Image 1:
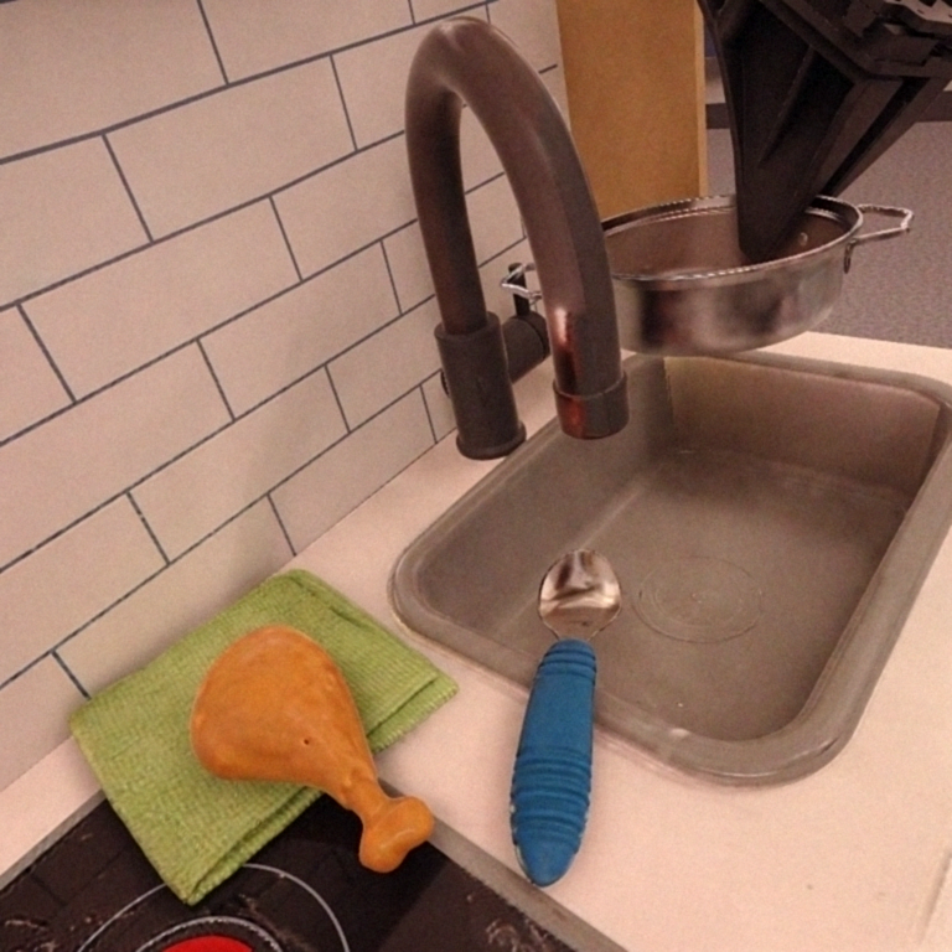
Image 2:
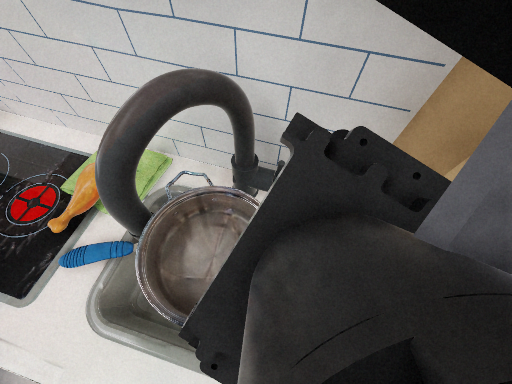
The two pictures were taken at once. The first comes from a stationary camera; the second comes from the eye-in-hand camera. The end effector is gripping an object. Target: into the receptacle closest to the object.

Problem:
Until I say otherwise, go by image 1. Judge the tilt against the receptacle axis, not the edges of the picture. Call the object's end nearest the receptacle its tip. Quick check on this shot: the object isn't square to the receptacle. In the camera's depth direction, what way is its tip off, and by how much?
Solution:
Toward the camera, 5°
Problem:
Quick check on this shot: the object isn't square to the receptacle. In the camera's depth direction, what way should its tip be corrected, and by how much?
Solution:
Away from the camera, 5°
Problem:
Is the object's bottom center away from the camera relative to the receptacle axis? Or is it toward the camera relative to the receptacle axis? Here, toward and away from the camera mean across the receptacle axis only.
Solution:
away
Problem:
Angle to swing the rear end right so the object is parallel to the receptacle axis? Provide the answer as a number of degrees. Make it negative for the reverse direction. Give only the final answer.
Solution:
0
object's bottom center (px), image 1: (706, 313)
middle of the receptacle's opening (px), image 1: (692, 485)
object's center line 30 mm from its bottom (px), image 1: (704, 233)
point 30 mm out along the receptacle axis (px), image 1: (689, 426)
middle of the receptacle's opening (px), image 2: (216, 268)
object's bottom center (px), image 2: (214, 257)
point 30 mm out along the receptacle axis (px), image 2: (212, 262)
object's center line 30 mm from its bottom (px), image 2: (212, 246)
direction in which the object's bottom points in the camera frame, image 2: [-0.11, 0.52, 0.85]
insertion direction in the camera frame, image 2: [-0.03, 0.50, 0.86]
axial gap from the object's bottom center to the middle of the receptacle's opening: 75.3 mm
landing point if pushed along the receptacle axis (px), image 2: (223, 274)
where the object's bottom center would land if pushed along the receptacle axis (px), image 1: (710, 475)
